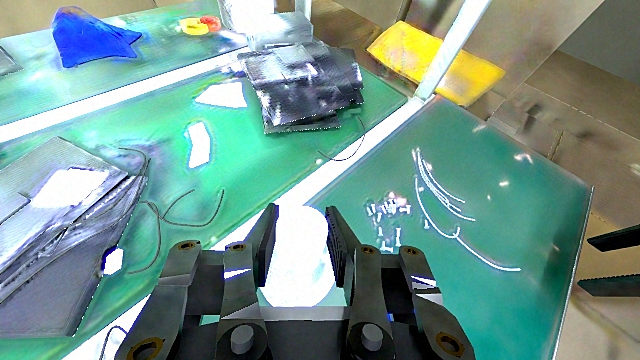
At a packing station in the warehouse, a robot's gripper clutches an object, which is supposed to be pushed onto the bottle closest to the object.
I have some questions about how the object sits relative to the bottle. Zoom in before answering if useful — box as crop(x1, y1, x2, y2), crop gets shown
crop(270, 200, 370, 300)
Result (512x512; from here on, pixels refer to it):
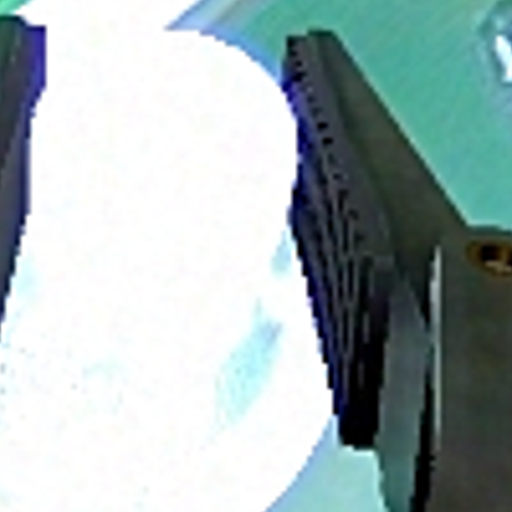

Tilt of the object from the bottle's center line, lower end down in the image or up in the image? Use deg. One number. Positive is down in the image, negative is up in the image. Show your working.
Lower end at [159, 196]
10 mm back along its center line: [163, 158]
If it were straight, that would be at [163, 174]
The difference has a component of 16.9 px up in the image
At about 7.4 px/mm, that's 16.9 / 7.4 = 2.3 mm
Its back end leans asin(2.3 / 10) = 13° that way, so its lower end points down in the image
=> +13
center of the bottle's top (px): [166, 245]
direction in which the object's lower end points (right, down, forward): [-0.11, 0.70, 0.70]
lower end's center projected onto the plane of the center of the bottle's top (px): [153, 243]
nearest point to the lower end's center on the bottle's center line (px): [174, 199]
